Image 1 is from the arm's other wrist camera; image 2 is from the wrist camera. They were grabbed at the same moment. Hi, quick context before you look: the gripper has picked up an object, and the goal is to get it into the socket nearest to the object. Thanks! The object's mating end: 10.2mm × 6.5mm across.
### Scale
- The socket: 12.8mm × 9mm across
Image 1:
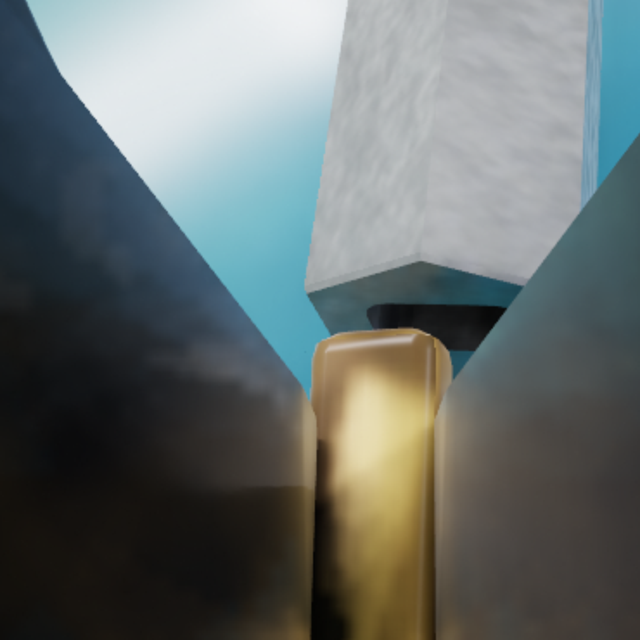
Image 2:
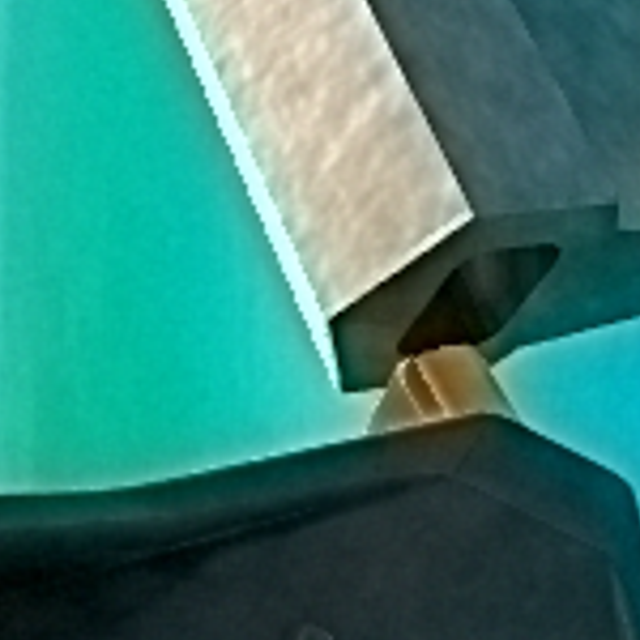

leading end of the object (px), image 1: [383, 339]
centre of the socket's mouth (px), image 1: [449, 328]
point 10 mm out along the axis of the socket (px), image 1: [438, 448]
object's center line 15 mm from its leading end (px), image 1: [377, 537]
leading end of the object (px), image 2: [412, 382]
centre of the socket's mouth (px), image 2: [477, 301]
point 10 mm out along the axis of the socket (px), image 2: [538, 424]
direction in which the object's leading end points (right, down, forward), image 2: [-0.47, -0.71, 0.53]
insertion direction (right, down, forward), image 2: [-0.38, -0.76, 0.53]
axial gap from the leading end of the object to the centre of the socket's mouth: 3.3 mm
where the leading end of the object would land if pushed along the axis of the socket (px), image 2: [393, 342]
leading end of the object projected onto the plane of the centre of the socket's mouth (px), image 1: [387, 301]
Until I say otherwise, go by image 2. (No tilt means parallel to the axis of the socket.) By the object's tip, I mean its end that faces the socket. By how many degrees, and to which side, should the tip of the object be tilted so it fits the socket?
5.6° to the right
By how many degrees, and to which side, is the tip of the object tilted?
5.6° to the left
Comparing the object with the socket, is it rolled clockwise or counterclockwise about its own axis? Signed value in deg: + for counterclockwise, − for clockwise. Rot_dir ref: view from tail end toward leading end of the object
5.4
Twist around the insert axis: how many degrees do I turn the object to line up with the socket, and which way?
5.4°, clockwise
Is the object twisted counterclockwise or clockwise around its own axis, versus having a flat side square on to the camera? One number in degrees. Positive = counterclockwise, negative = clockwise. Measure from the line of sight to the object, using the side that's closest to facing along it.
-34.5
